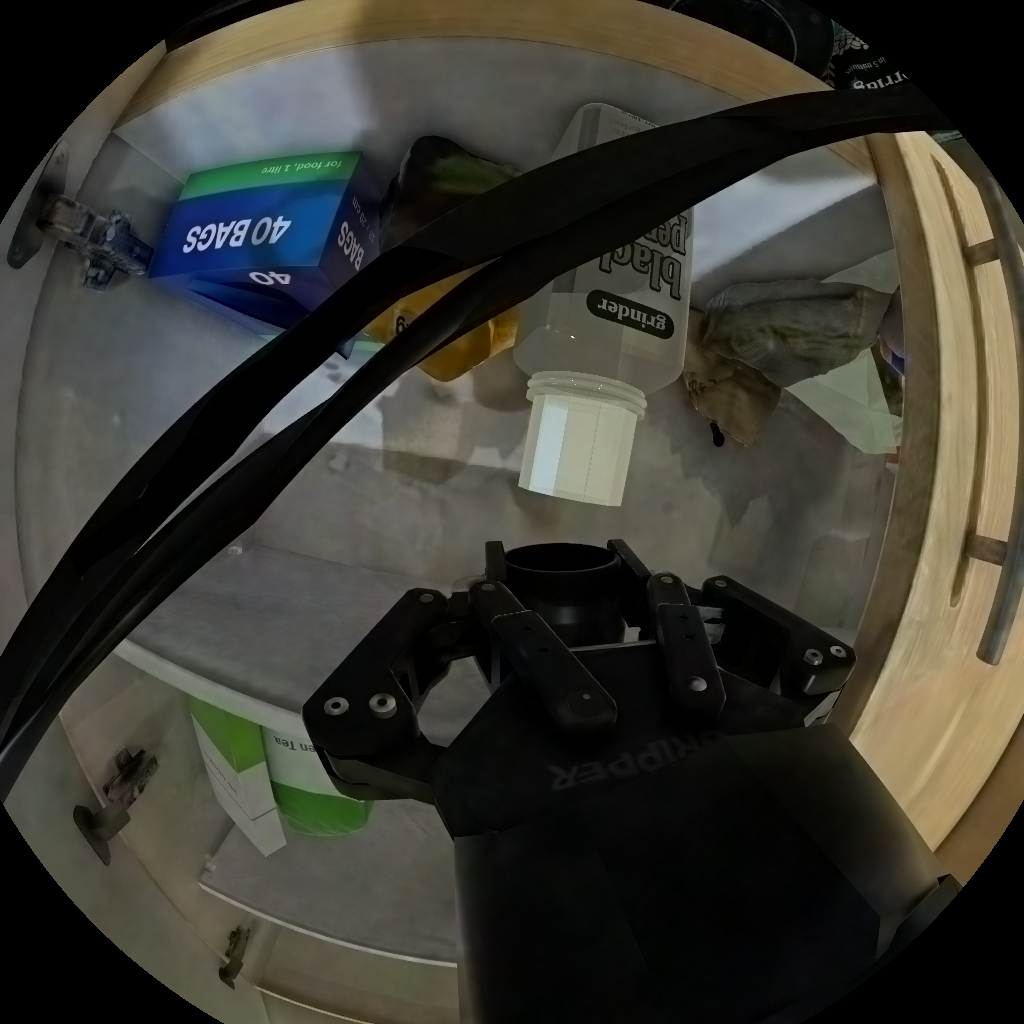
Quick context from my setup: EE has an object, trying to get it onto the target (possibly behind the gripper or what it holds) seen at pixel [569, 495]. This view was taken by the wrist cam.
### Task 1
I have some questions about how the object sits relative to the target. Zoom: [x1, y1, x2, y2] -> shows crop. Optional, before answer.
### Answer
[460, 450, 700, 690]
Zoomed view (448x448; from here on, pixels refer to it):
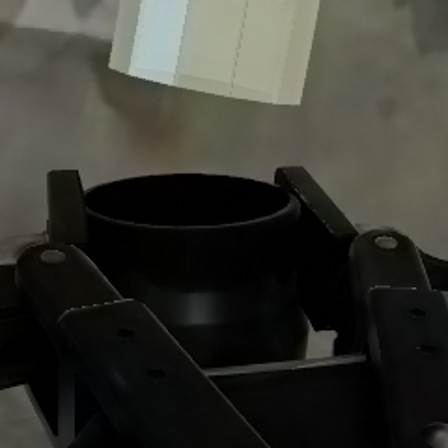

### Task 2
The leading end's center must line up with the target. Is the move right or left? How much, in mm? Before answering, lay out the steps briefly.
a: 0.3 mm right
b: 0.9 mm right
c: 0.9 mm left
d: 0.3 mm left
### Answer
Leading end at [186, 196], target at [204, 84]
Gap along the axis ≈ 23.0 mm
Pushed straight on, it lands at [208, 87]
Its miss has a component of 4.3 px right
Scale that way ≈ 4.81 px/mm
Offset = 4.3 / 4.81 = 0.9 mm
Answer: c

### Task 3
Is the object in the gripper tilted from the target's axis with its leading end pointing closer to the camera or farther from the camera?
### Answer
Closer

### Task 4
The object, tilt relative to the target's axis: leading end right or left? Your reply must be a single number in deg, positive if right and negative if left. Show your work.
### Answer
Leading end at [186, 196]
30 mm back along its center line: [186, 328]
If it were straight, that would be at [158, 327]
The difference has a component of 27.3 px right
At about 4.57 px/mm, that's 27.3 / 4.57 = 6.0 mm
Its tail end leans asin(6.0 / 30) = 12° that way, so its leading end points left
Answer: -12

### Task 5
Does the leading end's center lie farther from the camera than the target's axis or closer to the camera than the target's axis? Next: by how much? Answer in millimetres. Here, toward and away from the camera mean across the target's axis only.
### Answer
Unclear from this view: probably between 11.0 mm closer and 10.0 mm farther. A closer look or another angle would help.
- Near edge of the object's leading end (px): [180, 230]
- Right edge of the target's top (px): [299, 103]
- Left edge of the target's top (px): [109, 66]
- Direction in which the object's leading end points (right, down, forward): [-0.03, -0.99, -0.15]
